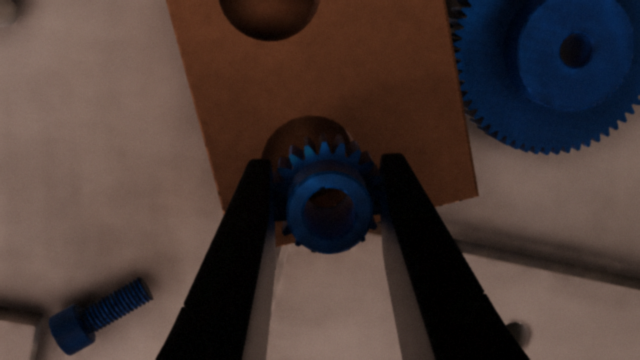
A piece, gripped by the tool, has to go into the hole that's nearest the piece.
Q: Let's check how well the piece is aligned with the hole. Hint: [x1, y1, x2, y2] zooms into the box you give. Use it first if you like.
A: [210, 60, 470, 320]
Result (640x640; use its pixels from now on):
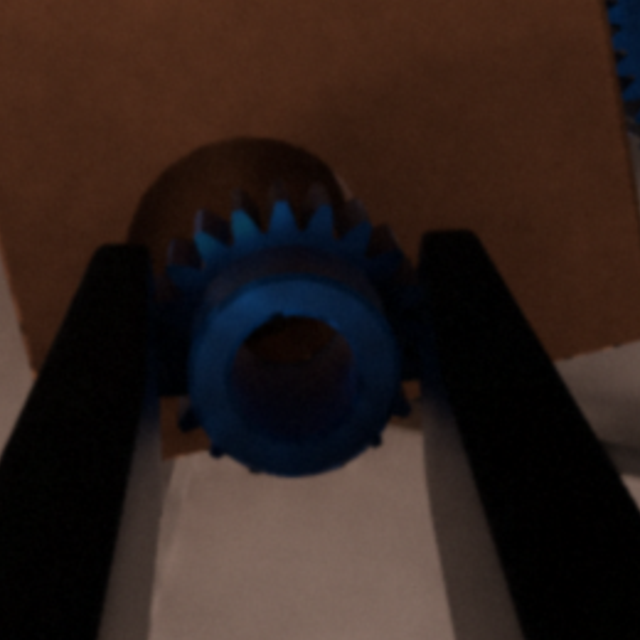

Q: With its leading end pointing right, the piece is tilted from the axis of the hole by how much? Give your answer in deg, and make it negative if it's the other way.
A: 6

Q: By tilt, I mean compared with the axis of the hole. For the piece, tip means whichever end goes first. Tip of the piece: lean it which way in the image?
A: Left

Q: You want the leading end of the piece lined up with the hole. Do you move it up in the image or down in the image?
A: down

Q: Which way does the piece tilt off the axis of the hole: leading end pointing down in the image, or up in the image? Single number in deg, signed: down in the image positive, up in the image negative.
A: 1
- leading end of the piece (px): [285, 309]
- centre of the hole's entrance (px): [247, 257]
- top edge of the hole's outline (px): [247, 135]
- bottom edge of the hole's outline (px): [248, 375]
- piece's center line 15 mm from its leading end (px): [291, 357]
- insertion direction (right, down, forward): [-0.12, -0.24, 0.96]

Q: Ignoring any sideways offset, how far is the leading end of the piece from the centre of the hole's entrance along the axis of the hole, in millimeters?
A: Hard to tell from nearly end-on: about 28 to 47 mm. A side view would settle it.
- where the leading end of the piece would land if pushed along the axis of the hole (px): [244, 231]
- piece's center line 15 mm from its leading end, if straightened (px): [311, 359]
